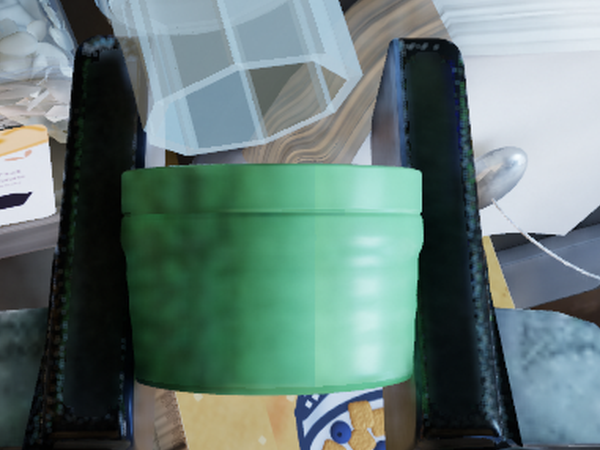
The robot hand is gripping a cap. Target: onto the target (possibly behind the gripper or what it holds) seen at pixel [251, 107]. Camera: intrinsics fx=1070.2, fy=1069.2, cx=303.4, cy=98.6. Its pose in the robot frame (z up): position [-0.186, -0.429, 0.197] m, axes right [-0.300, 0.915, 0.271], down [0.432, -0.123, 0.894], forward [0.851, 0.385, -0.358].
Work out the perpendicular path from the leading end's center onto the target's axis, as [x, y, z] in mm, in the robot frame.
[0.6, 0.0, 0.0]
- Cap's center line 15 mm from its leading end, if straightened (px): (319, 340)
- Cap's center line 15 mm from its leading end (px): (272, 348)
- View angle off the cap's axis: 87°
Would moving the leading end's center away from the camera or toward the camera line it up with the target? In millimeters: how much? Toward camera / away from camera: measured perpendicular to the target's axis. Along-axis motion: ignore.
Away, 1 mm
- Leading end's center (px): (272, 172)
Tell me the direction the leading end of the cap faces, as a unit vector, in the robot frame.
[-0.32, 0.17, -0.93]
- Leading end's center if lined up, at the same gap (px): (270, 175)
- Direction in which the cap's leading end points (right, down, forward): [-0.01, -0.99, 0.13]
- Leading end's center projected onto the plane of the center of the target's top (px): (253, 105)
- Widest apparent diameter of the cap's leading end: 299 px
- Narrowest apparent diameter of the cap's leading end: 18 px
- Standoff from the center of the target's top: 7 mm
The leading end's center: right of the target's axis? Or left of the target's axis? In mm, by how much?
0 mm
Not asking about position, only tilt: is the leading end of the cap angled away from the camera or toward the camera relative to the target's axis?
Toward
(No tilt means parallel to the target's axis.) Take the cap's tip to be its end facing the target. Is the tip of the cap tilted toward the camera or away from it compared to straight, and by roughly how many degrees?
Toward the camera, 14°
